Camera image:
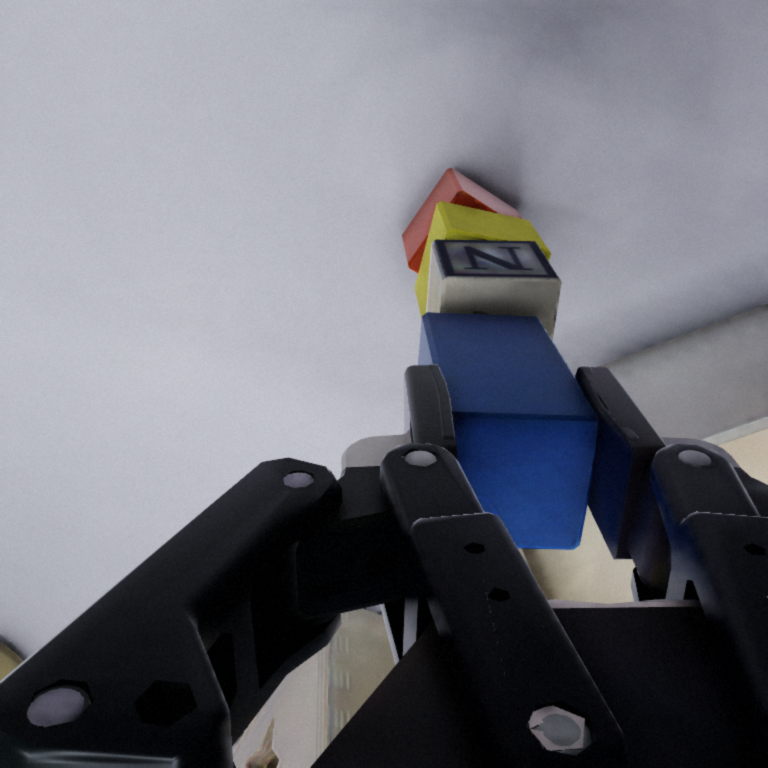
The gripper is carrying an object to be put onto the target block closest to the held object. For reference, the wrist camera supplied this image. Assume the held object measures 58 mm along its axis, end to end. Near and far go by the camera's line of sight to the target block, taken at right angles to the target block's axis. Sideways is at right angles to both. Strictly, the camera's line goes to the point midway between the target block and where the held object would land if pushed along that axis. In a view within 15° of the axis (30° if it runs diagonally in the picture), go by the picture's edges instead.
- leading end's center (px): (475, 368)
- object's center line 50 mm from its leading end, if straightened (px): (512, 484)
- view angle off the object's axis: 24°
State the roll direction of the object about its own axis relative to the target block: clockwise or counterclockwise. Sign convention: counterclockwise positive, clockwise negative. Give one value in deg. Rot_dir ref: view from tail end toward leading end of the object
-1
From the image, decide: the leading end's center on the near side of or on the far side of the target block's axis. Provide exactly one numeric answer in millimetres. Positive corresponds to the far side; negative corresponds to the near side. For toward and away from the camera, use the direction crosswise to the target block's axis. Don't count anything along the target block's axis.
5.2
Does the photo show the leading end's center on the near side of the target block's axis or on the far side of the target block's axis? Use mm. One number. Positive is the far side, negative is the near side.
5.2
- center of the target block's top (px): (497, 332)
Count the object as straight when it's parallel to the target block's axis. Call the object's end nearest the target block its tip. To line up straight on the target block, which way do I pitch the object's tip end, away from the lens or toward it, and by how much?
Toward the lens, 5°
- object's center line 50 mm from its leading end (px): (508, 464)
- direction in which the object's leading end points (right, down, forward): [-0.03, -0.40, 0.92]
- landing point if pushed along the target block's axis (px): (472, 360)
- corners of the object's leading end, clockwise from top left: (420, 310), (540, 315), (526, 422), (413, 418)
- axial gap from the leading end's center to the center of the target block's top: 4.2 mm
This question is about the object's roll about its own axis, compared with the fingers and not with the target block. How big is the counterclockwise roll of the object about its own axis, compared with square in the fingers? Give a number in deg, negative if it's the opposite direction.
-2
